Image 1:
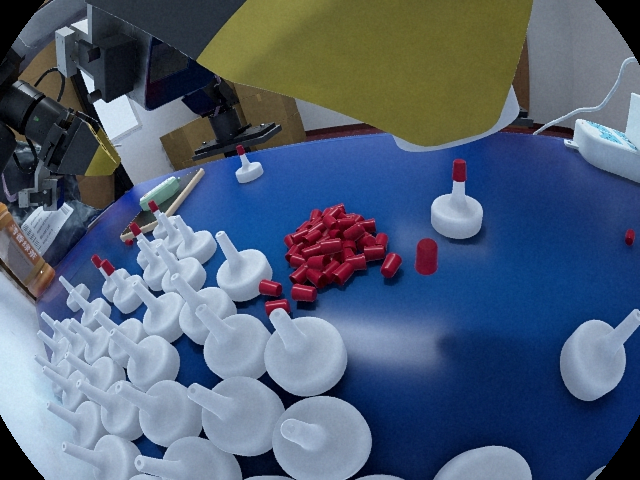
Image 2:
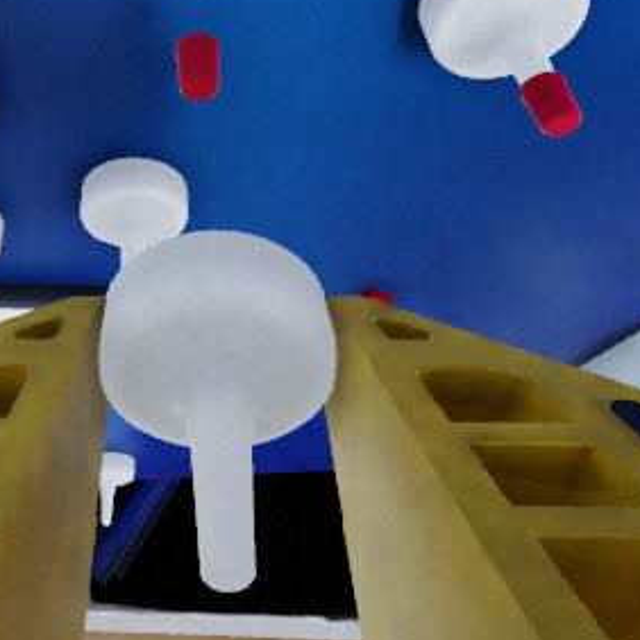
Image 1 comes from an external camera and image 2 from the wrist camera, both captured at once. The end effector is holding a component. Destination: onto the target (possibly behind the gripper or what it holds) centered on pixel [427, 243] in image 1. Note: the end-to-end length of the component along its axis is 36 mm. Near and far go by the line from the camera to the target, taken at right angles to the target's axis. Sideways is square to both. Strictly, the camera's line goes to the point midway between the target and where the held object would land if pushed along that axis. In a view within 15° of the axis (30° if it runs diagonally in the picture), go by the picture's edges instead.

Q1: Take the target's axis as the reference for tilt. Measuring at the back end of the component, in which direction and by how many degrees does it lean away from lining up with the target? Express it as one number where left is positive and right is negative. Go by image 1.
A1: +18°

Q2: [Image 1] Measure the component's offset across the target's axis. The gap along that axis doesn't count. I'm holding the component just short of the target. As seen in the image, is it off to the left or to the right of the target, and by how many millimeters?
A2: To the right, 7.9 mm

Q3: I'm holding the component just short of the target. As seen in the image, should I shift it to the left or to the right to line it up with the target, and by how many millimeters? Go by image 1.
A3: To the left, 7.9 mm

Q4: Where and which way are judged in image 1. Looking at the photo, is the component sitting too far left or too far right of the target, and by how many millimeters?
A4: Too far right, 7.9 mm
